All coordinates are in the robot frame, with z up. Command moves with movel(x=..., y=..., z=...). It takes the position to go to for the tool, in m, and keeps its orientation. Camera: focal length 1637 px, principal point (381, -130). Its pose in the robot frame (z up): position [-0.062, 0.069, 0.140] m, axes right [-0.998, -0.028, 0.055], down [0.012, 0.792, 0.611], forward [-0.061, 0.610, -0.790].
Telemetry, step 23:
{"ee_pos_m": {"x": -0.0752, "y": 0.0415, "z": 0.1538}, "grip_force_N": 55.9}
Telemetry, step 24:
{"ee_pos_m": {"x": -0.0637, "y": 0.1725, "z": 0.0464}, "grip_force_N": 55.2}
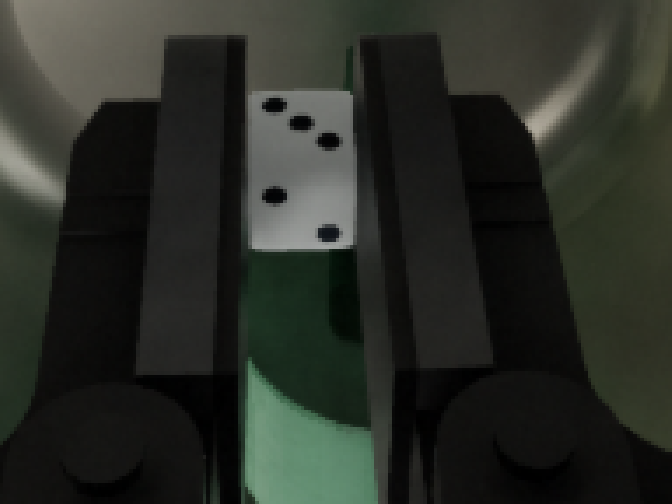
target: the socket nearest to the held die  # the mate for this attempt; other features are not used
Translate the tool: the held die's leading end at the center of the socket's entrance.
movel(x=-0.0726, y=0.1866, z=0.0440)

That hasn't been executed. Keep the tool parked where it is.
movel(x=-0.0637, y=0.1725, z=0.0464)
